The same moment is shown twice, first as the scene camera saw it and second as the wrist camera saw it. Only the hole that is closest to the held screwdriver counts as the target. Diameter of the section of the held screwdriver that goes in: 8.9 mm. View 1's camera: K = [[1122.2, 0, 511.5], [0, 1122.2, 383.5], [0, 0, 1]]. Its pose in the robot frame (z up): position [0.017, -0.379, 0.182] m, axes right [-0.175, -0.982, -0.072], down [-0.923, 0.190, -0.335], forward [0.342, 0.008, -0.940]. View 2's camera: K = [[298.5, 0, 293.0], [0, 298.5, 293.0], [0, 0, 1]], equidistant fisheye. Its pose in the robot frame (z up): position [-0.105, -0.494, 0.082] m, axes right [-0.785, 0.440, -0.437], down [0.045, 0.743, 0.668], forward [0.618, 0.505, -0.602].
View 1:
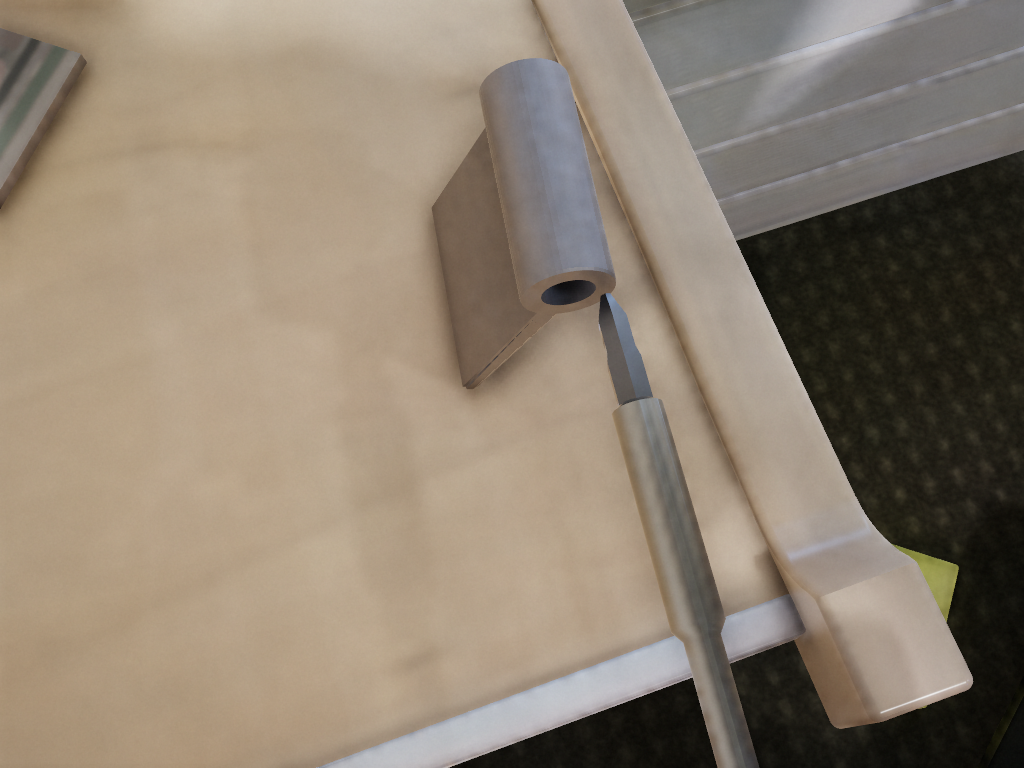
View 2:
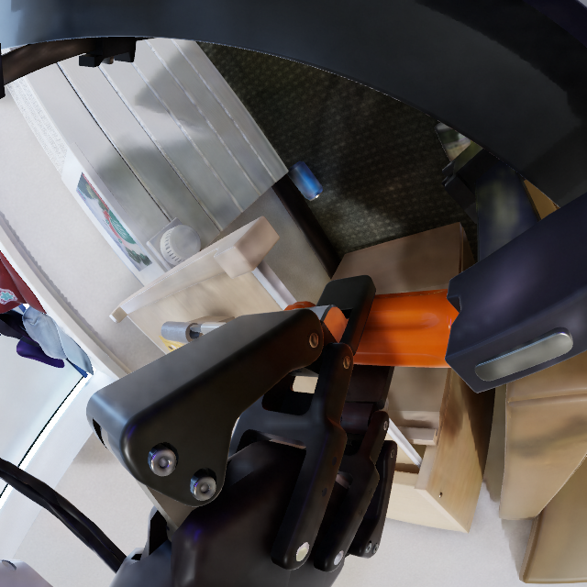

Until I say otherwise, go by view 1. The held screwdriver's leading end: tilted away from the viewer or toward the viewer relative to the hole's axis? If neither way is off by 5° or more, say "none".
none
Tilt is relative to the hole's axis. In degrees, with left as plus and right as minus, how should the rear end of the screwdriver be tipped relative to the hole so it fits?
+3°
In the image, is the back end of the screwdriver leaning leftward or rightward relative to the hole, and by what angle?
Rightward, 3°
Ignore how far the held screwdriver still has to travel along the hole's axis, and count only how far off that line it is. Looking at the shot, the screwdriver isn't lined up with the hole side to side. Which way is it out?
Right
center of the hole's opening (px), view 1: (568, 292)
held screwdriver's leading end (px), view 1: (605, 295)
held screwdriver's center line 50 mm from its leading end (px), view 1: (682, 570)
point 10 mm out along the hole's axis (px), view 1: (579, 344)
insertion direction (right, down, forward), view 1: [-0.18, -0.92, 0.34]
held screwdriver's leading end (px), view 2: (191, 328)
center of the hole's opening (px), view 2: (194, 333)
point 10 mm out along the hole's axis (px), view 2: (201, 334)
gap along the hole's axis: 2 mm
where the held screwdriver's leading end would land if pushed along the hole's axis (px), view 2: (189, 327)
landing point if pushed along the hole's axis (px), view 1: (603, 286)
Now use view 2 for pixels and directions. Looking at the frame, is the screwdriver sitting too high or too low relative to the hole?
Too high
